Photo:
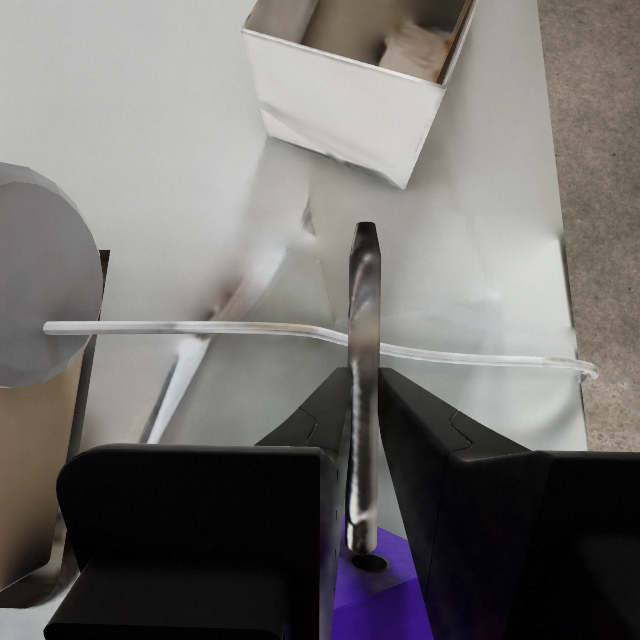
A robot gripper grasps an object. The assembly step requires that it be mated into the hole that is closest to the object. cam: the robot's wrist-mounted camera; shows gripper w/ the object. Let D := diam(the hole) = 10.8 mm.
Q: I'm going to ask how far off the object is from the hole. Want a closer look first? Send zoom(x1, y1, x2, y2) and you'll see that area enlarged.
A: zoom(240, 420, 460, 640)
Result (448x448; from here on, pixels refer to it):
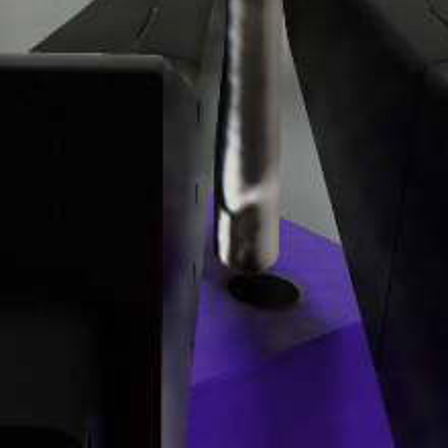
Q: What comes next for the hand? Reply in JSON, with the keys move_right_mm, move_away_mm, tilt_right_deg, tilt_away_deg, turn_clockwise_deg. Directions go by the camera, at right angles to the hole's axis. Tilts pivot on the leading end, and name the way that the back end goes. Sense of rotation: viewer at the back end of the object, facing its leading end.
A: {"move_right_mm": 2.7, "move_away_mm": -0.8, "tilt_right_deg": 0, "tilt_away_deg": 10, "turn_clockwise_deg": 0}
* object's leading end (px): (245, 263)
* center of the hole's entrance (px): (262, 289)
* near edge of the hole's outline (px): (262, 307)
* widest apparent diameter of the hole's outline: 73 px
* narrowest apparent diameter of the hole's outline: 33 px
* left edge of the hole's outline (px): (225, 285)
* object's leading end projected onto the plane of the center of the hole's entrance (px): (244, 285)
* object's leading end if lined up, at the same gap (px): (262, 267)
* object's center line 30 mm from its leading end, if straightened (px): (249, 55)
